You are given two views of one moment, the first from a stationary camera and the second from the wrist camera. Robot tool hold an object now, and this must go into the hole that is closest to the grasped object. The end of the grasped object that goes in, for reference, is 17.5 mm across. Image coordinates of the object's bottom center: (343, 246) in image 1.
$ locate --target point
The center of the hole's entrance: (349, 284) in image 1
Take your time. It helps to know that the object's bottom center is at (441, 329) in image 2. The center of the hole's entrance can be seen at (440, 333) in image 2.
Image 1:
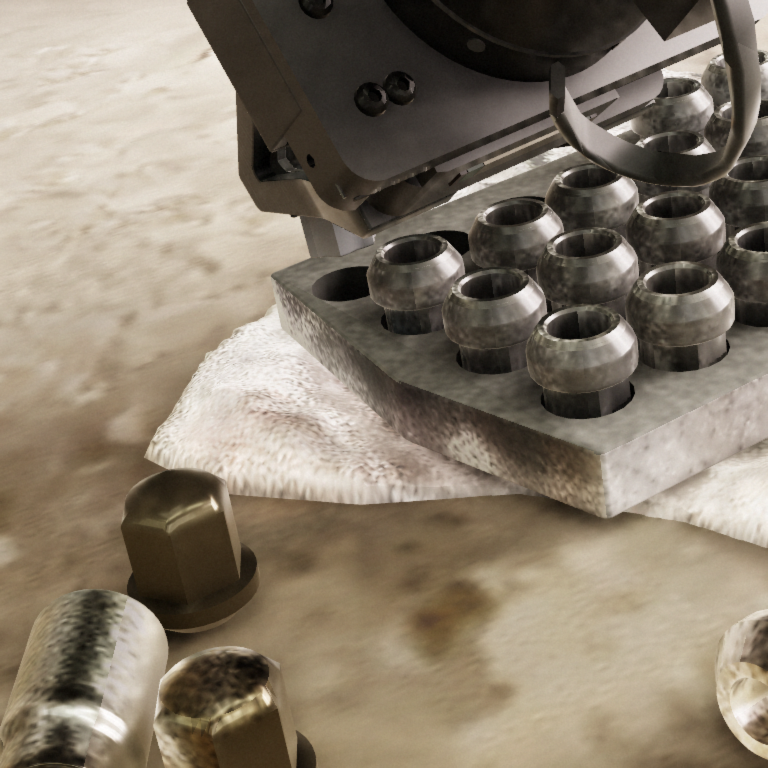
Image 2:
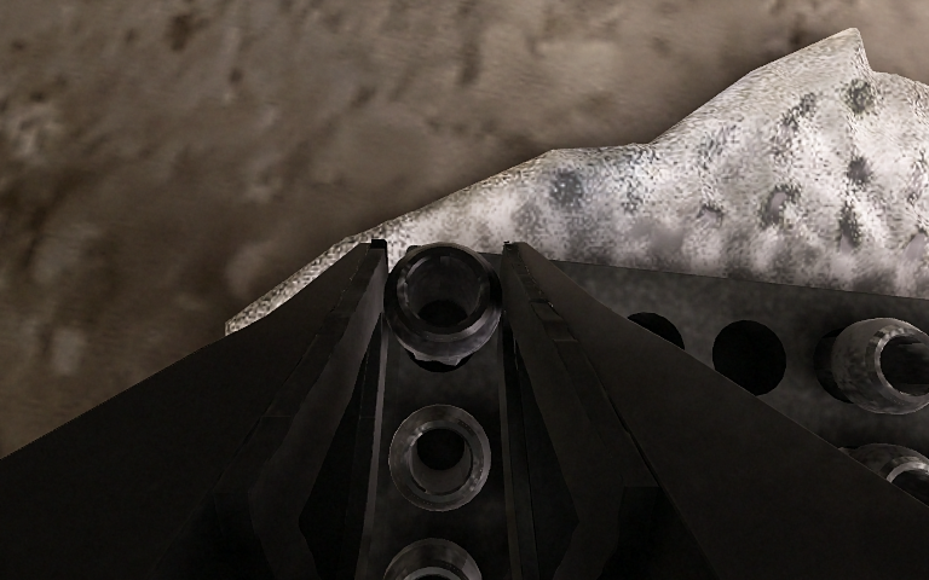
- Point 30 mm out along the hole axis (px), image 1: (328, 164)
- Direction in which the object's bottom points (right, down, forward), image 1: [0.23, 0.91, 0.35]
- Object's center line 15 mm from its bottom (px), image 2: (442, 310)
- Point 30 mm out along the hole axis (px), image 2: (441, 318)
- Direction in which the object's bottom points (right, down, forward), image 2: [-0.05, 0.32, 0.95]
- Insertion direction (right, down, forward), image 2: [-0.05, 0.18, 0.98]
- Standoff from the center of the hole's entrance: 9.7 mm
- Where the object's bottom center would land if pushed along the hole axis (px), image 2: (441, 333)
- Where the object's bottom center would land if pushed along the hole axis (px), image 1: (350, 283)
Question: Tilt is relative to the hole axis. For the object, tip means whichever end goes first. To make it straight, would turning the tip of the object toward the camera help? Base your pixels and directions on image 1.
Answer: No
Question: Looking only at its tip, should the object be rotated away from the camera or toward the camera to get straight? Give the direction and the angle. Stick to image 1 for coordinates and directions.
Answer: Away from the camera, 7°
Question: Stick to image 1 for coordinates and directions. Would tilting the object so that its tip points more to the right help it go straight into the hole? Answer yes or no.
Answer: no
